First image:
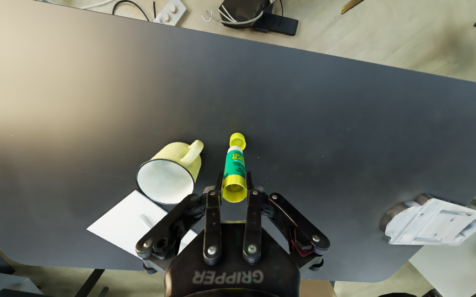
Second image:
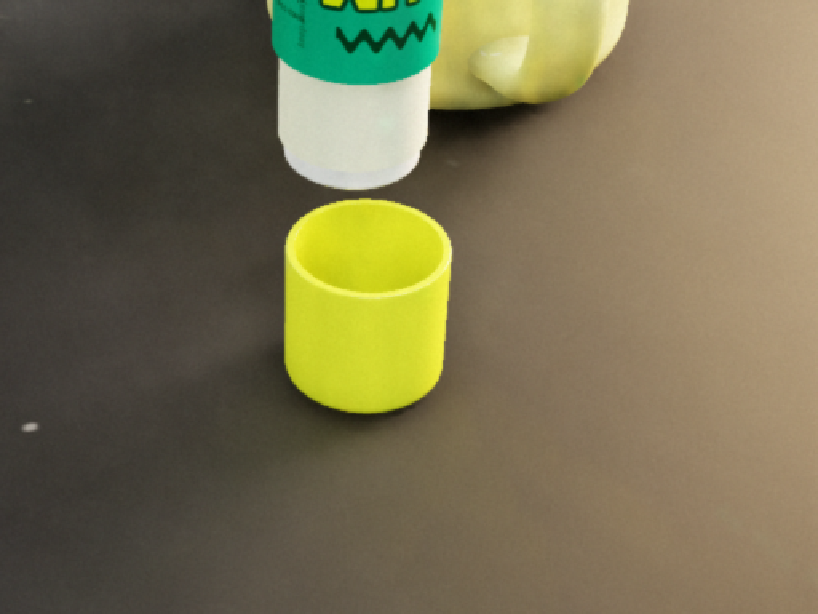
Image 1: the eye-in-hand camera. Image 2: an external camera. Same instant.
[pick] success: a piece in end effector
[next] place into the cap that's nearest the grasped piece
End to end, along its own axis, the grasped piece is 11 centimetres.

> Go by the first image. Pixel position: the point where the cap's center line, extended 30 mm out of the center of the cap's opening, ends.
x=238, y=151
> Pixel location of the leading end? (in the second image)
x=351, y=153
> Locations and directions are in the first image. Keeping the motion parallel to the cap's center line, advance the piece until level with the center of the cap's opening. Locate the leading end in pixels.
x=235, y=148
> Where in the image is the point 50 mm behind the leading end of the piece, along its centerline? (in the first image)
x=234, y=165
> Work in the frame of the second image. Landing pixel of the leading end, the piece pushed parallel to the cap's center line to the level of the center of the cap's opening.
x=349, y=221
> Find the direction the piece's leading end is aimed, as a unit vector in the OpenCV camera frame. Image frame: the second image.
[-0.05, 0.80, 0.60]
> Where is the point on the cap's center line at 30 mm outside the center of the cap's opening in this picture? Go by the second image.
x=374, y=109
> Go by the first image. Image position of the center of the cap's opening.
x=237, y=144
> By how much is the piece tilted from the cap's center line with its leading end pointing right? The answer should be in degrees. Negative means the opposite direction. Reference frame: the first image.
0.8
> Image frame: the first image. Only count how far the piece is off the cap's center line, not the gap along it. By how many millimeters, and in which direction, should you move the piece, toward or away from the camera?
7 mm toward the camera
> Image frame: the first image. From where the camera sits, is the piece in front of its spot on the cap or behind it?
behind
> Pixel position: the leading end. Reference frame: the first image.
x=235, y=151
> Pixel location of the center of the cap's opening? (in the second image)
x=368, y=246
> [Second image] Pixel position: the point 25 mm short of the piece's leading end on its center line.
x=356, y=34
